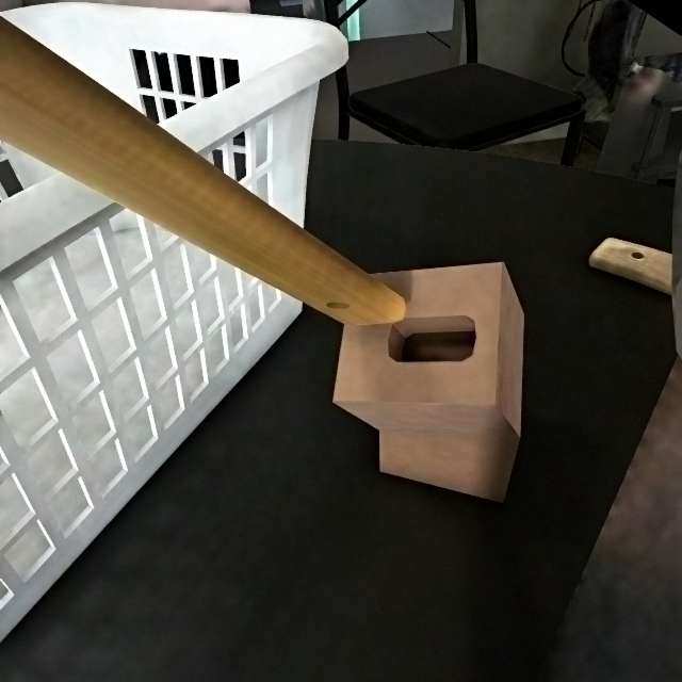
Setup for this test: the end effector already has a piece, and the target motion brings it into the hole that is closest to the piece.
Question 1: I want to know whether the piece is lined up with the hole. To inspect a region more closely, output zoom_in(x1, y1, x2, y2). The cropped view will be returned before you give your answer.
zoom_in(240, 110, 600, 470)
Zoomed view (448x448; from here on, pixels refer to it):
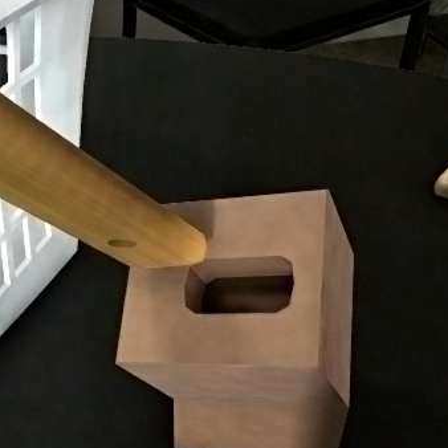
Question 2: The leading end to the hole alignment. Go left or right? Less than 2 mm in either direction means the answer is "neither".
Right
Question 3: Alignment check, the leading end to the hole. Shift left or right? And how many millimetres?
Right, 13 mm
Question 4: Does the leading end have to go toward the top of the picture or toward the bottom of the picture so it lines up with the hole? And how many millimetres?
Down, 7 mm
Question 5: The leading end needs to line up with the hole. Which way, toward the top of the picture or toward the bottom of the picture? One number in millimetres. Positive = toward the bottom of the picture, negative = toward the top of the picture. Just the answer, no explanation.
7
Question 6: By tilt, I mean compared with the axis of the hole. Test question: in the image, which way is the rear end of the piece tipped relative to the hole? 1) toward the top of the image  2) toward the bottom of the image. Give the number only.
2
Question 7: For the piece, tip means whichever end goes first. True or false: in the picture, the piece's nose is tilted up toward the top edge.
True
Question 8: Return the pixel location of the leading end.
(169, 253)
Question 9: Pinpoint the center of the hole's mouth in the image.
(237, 285)
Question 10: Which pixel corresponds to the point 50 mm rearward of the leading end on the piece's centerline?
(28, 165)
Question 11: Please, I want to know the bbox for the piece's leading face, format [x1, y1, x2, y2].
[133, 236, 208, 269]
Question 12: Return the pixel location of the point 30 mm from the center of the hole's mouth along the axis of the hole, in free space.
(187, 224)
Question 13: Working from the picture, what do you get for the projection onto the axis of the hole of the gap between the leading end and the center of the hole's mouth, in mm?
7 mm
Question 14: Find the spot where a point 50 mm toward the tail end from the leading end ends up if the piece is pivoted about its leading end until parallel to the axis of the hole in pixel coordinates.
(50, 126)
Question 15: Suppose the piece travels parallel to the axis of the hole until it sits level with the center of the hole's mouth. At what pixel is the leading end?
(180, 265)
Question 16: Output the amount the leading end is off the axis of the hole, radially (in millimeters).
15 mm
